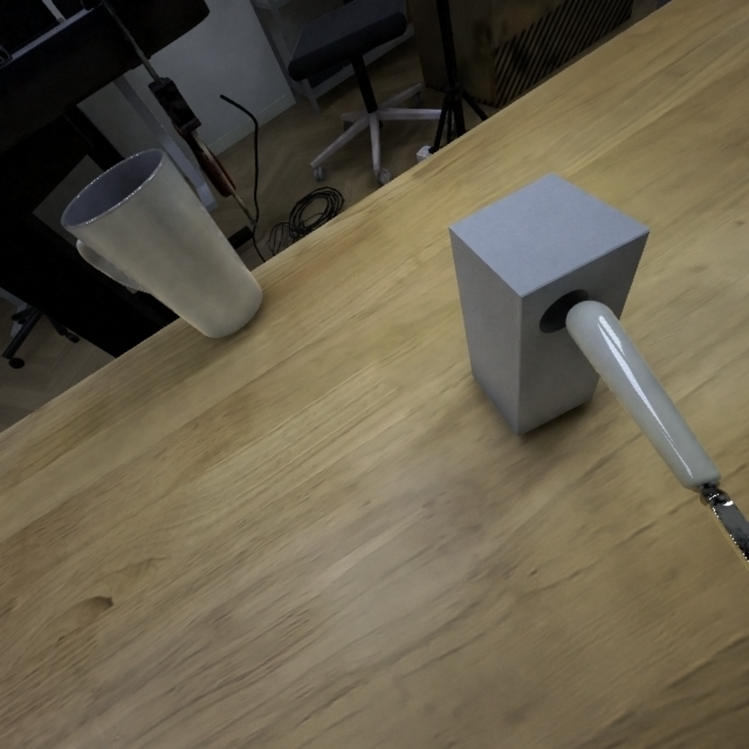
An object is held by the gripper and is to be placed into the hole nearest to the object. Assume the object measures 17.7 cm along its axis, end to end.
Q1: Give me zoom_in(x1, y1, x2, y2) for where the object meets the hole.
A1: zoom_in(499, 210, 749, 460)
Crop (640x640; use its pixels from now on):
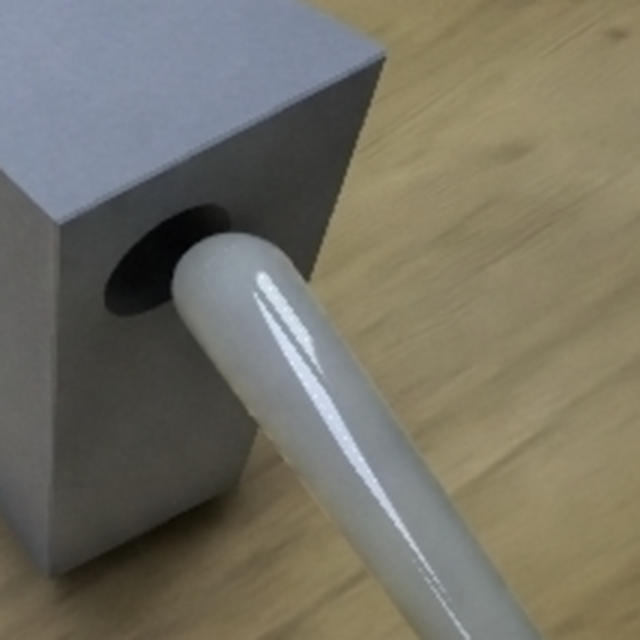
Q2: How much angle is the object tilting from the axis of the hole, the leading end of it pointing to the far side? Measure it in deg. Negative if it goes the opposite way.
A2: +4
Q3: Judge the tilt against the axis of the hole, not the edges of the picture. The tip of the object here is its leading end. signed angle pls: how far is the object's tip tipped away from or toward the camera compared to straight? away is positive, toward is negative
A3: +4°
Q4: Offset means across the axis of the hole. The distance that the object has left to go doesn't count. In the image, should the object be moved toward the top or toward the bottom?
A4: Bottom
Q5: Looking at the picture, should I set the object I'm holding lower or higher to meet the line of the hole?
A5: lower
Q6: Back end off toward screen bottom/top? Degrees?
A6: Toward screen bottom, 11°
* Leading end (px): (203, 246)
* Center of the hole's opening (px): (166, 263)
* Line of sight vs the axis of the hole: 61°
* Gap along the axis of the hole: 2.5 mm
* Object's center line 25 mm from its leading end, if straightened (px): (355, 376)
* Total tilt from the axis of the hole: 11°
